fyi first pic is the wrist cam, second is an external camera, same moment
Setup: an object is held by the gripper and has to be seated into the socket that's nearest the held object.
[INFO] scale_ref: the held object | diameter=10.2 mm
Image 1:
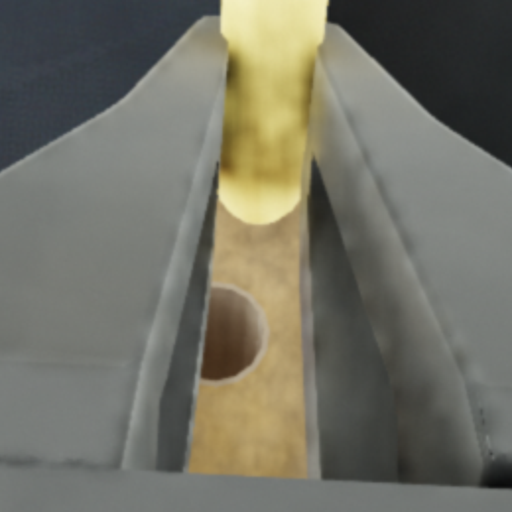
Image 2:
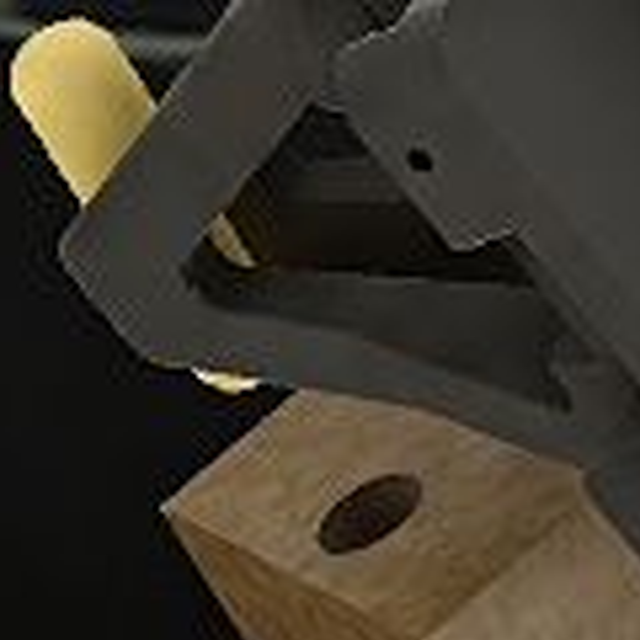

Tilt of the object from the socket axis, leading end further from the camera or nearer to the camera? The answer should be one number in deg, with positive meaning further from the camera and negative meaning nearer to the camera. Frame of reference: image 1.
0
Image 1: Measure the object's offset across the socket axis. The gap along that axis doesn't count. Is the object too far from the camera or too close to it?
Too far from the camera, by 7 mm.
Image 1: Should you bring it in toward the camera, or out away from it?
In toward the camera
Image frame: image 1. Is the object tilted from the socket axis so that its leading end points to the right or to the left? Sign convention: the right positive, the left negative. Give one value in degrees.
-1
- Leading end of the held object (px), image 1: [257, 200]
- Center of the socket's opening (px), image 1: [214, 332]
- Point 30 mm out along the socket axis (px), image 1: [221, 154]
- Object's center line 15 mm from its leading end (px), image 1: [265, 107]
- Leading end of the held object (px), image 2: [257, 371]
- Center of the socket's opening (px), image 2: [369, 513]
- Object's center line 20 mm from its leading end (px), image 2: [150, 204]
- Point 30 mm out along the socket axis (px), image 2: [209, 266]
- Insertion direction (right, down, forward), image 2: [0.48, 0.73, 0.50]
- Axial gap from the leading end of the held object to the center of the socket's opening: 15 mm
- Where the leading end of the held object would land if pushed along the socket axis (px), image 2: [334, 490]
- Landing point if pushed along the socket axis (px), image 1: [252, 281]
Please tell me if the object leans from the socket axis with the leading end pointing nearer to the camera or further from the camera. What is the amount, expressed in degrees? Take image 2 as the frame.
1° nearer
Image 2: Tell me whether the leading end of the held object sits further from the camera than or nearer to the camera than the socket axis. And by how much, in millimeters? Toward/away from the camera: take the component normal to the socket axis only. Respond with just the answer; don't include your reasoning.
8 mm further
